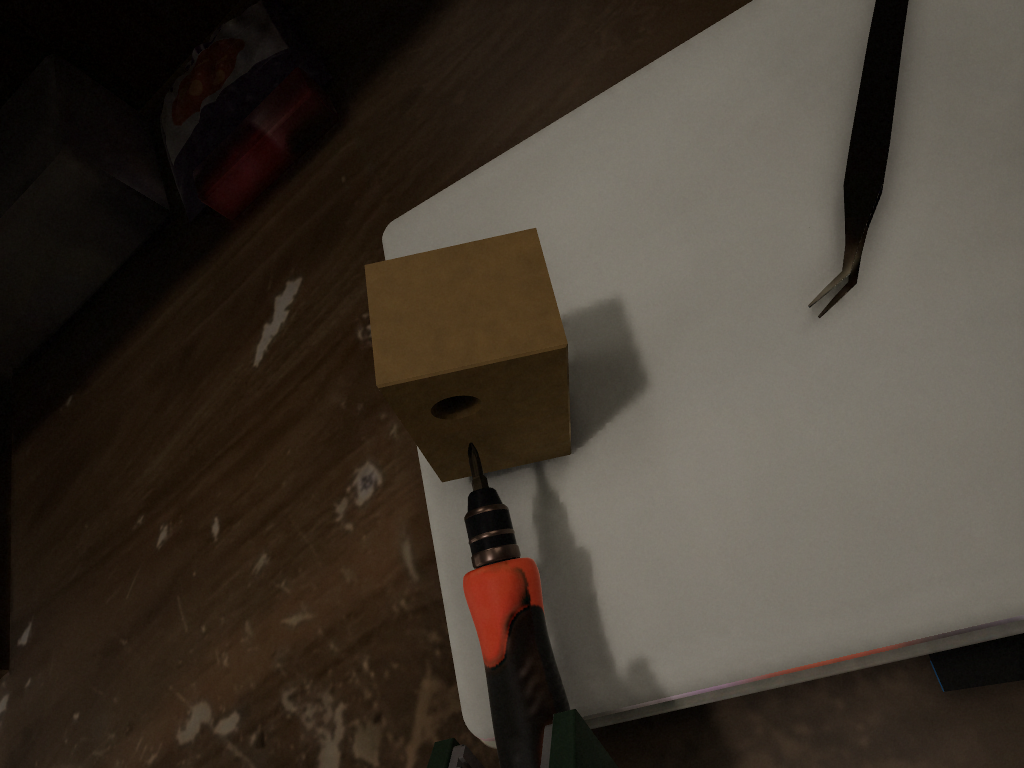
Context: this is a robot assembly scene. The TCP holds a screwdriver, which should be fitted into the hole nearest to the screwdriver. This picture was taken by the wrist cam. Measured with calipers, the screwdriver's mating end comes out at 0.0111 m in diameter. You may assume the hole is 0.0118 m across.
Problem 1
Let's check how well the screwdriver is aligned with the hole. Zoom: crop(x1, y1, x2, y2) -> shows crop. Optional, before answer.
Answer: crop(340, 370, 630, 660)
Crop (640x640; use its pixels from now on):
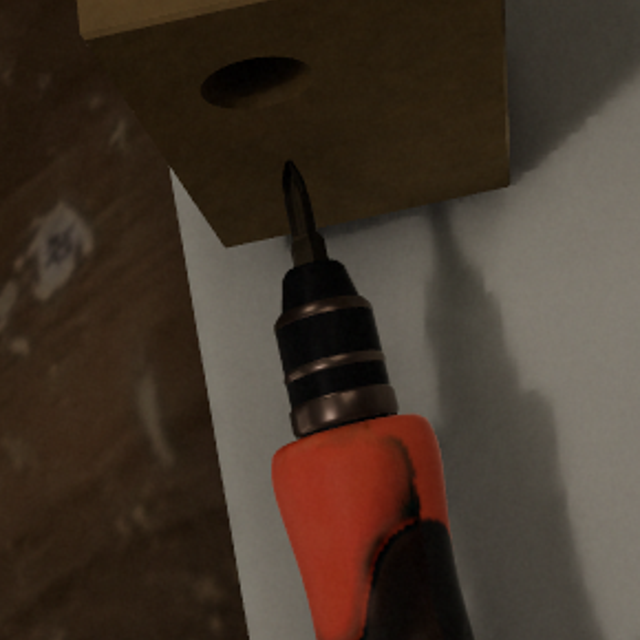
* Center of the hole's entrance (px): [257, 83]
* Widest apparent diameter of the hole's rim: 115 px
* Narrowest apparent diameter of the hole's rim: 50 px
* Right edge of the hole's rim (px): [314, 74]
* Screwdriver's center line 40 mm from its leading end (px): [368, 520]
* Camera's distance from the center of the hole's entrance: 13.8 cm
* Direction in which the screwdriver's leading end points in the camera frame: [-0.23, -0.89, 0.38]
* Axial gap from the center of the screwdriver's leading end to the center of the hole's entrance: 1.4 mm
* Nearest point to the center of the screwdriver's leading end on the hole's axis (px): [259, 96]
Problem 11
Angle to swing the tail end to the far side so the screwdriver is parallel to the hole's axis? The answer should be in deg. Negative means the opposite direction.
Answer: -4
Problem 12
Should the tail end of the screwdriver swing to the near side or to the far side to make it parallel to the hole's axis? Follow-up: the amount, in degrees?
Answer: Near side, 4°
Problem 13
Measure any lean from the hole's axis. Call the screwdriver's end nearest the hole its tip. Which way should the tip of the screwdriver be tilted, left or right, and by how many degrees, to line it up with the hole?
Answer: Right, 3 degrees
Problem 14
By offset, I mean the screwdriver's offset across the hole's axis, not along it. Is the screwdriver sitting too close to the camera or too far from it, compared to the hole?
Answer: Too far
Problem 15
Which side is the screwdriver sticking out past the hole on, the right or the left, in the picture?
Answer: right
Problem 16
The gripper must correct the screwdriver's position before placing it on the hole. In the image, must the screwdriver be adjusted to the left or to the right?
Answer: To the left
